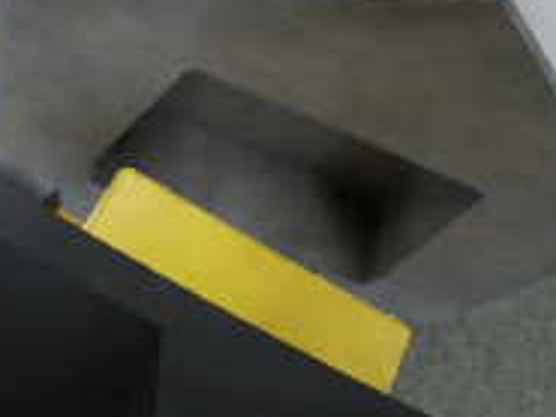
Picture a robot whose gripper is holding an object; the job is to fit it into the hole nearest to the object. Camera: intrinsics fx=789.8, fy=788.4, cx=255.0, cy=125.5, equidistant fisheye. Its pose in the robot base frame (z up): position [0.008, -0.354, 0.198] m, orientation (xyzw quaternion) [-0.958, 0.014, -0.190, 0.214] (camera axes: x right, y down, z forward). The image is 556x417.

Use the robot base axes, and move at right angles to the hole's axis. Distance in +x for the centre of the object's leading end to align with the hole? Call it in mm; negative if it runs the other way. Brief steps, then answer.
Move right ≈ 4.9 mm, along [0.90, -0.34, 0.27]
Move away from the camera ≈ -4.1 mm, along [0.25, -0.10, -0.96]
x: 4.9 × 0.9 + -4.1 × 0.25 = 3.4 mm
=> +3.4
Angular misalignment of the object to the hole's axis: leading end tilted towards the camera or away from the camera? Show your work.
If it were straight, the object would be seen about 70° from end-on
It's seen about 74° from end-on
Its rear end leans 74 - 70 = 4° away from the camera, so its leading end points towards the camera
=> Towards
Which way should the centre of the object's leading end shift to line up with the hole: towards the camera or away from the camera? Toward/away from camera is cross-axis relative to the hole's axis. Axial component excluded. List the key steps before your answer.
Leading end at (225, 276), hole at (280, 193)
Gap along the axis ≈ 13.8 mm
Pushed straight in, it lands at (246, 196)
Its miss has a component of 11.4 px away from the camera
Scale that way ≈ 2.8 px/mm
Offset = 11.4 / 2.8 = 4.1 mm
=> Towards
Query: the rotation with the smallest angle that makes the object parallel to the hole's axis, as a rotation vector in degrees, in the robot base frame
[-6, 2, 10]
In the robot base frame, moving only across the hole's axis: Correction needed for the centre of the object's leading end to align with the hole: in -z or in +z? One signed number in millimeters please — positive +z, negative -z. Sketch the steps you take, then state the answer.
Move right ≈ 4.9 mm, along [0.90, -0.34, 0.27]
Move away from the camera ≈ -4.1 mm, along [0.25, -0.10, -0.96]
z: 4.9 × 0.27 + -4.1 × -0.96 = 5.3 mm
=> +5.3
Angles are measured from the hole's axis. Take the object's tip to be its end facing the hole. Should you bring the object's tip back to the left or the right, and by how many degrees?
The left, 11°
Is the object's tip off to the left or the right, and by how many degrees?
The right, 11°
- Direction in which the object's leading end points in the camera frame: [0.41, -0.79, 0.45]
